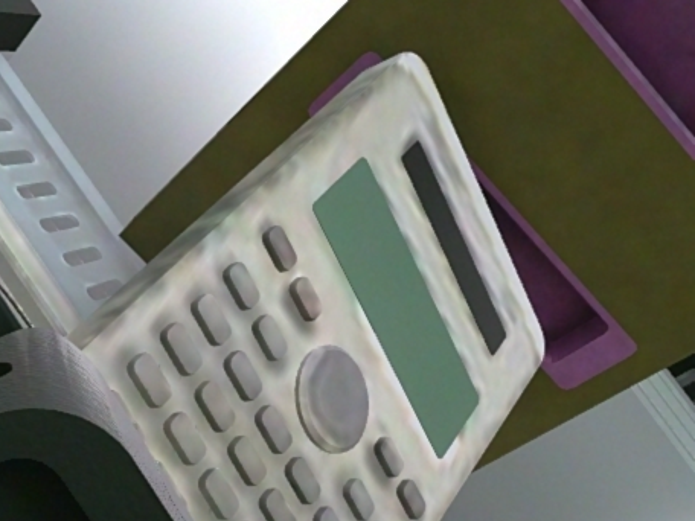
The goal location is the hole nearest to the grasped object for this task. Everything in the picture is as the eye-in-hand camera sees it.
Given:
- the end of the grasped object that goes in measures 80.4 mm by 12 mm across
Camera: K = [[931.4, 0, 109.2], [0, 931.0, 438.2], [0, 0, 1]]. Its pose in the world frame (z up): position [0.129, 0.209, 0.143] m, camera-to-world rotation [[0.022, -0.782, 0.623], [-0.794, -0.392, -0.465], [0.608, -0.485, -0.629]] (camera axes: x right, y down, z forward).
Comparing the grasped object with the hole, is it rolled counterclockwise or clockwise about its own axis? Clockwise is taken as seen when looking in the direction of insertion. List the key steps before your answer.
Across its leading end, its midline runs from (399, 62) to (524, 343)
Matched to the hole, that would run from (364, 86) to (564, 331)
So it's rolled about 16° clockwise
Answer: Clockwise

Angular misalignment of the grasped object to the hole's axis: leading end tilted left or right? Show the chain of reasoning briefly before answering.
Leading end at (465, 211)
50 mm back along its center line: (370, 324)
If it were straight, that would be at (451, 306)
The difference has a component of 79.1 px left
At about 5.25 px/mm, that's 79.1 / 5.25 = 15.1 mm
Its back end leans asin(15.1 / 50) = 18° that way, so its leading end points right
Answer: Right

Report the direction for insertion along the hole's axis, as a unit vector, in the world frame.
[0.91, -0.41, 0.00]

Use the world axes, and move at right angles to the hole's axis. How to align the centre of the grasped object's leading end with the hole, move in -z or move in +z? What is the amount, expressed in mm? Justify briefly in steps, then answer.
Move right ≈ 2.6 mm, along [-0.29, -0.64, 0.72]
Move away from the camera ≈ 12.2 mm, along [-0.29, -0.65, -0.70]
z: 2.6 × 0.72 + 12.2 × -0.7 = -6.7 mm
Answer: 6.7 mm -z

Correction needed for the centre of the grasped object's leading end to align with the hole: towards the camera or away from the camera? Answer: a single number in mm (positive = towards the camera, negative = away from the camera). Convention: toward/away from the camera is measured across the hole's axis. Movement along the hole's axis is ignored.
-12.2

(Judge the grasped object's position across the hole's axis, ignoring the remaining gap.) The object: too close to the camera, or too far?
Too close

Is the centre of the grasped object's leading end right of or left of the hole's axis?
Left

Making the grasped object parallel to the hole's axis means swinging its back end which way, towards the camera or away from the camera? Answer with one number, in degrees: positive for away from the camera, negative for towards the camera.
-8

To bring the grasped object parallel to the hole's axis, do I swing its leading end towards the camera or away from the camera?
Away

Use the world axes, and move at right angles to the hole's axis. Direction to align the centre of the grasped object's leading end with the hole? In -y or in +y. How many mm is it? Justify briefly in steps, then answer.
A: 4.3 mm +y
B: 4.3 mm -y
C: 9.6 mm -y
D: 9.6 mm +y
Move right ≈ 2.6 mm, along [-0.29, -0.64, 0.72]
Move away from the camera ≈ 12.2 mm, along [-0.29, -0.65, -0.70]
y: 2.6 × -0.64 + 12.2 × -0.65 = -9.6 mm
Answer: C
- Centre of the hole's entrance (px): (474, 231)
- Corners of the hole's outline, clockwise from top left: (334, 131), (389, 80), (612, 329), (550, 366)
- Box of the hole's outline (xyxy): [334, 80, 612, 366]
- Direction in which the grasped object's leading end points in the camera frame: [0.59, -0.60, 0.54]
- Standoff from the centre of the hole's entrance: 18.1 mm
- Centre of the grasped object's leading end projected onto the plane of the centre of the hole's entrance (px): (469, 184)
